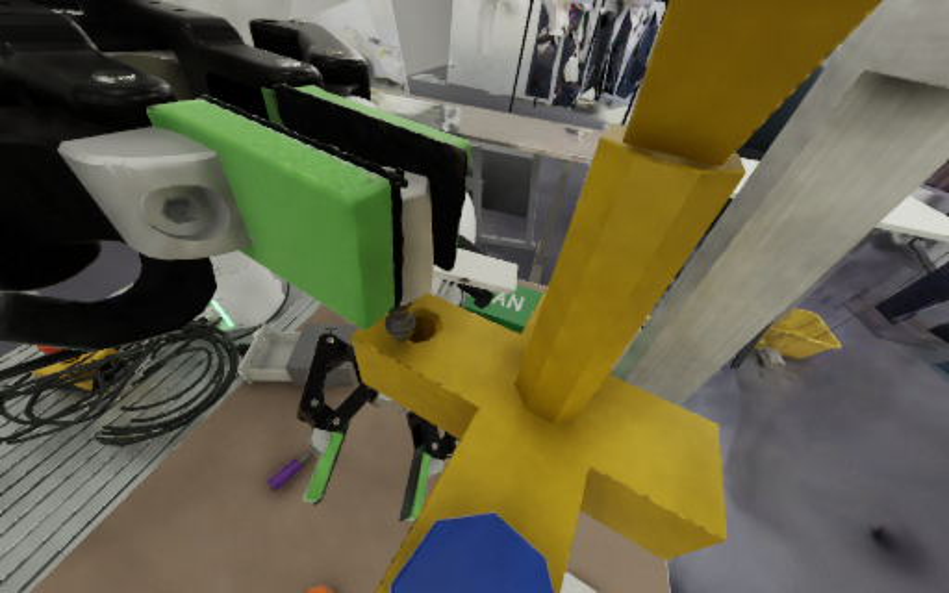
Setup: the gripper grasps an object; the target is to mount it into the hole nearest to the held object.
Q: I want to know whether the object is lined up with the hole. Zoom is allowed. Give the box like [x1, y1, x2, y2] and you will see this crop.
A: [310, 250, 500, 440]
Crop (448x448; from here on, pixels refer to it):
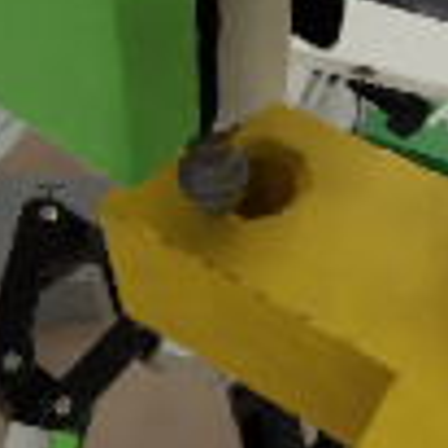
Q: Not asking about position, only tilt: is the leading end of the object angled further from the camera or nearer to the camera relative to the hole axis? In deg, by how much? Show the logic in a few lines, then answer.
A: If it were straight, the object would be seen about 40° from end-on
It's seen about 43° from end-on
Its tail end leans 43 - 40 = 3° further from the camera, so its leading end points nearer to the camera
Final answer: Nearer, 3°
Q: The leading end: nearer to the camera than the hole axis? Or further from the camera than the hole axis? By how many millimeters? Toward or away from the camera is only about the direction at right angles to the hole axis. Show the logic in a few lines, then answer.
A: Leading end at (218, 205), hole at (256, 177)
Gap along the axis ≈ 1.4 mm
Pushed straight in, it lands at (218, 214)
Its miss has a component of 34.0 px nearer to the camera
Scale that way ≈ 7.13 px/mm
Offset = 34.0 / 7.13 = 4.8 mm
Final answer: Nearer, 4.8 mm
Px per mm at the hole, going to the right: 9.1
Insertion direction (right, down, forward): [-0.10, 0.73, 0.68]
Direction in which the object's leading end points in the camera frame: [-0.05, 0.76, 0.65]
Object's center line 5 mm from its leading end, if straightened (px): (215, 173)
